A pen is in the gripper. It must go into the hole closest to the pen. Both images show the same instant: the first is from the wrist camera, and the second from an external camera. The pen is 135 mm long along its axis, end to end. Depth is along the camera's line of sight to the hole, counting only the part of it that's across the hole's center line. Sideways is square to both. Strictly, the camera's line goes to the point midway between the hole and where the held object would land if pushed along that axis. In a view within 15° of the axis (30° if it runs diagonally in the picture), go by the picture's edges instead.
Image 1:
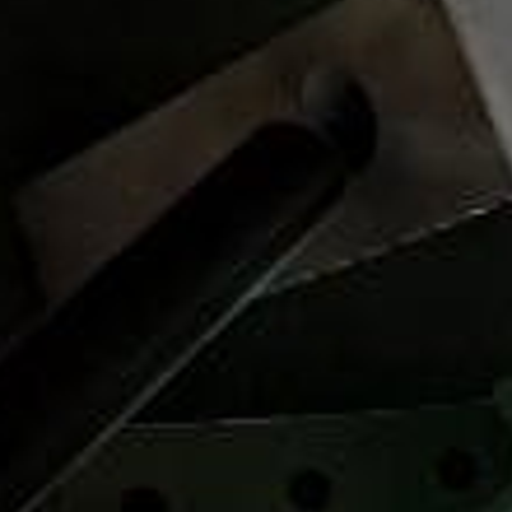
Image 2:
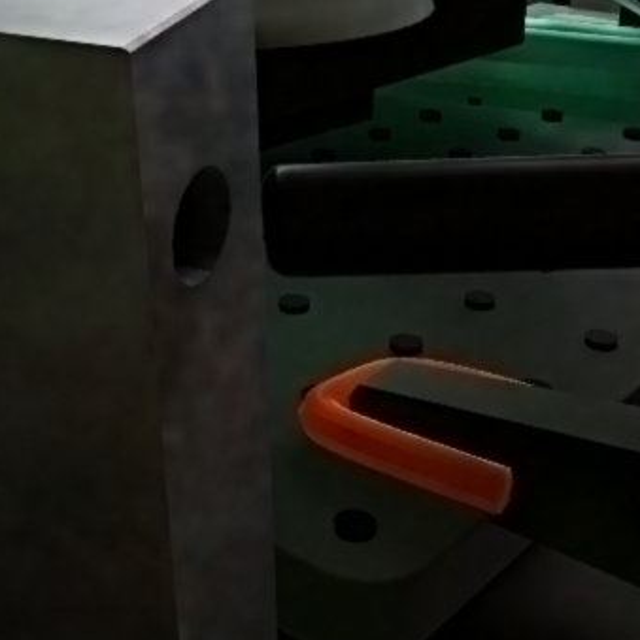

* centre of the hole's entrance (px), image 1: [338, 121]
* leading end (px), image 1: [308, 158]
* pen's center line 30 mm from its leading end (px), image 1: [106, 348]
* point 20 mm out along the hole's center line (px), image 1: [171, 172]
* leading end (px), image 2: [263, 221]
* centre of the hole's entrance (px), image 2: [202, 225]
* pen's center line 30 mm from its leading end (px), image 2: [588, 210]
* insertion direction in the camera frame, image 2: [-0.92, -0.15, 0.36]
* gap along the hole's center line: 5.1 mm
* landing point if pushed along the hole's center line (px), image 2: [214, 213]
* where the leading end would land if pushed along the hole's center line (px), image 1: [348, 145]

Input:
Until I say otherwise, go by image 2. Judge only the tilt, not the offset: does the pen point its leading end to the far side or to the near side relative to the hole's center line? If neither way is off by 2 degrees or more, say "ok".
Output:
near side

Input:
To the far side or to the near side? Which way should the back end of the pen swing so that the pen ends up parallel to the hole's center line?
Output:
near side

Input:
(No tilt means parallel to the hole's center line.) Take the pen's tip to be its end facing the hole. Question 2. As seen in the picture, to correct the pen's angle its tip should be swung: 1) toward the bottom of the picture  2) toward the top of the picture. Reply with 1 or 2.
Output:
2

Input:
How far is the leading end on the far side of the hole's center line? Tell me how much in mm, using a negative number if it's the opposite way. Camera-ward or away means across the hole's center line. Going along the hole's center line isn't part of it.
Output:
2.2

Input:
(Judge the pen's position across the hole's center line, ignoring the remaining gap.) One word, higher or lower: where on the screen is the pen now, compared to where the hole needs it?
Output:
higher

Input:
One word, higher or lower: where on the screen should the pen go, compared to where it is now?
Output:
lower
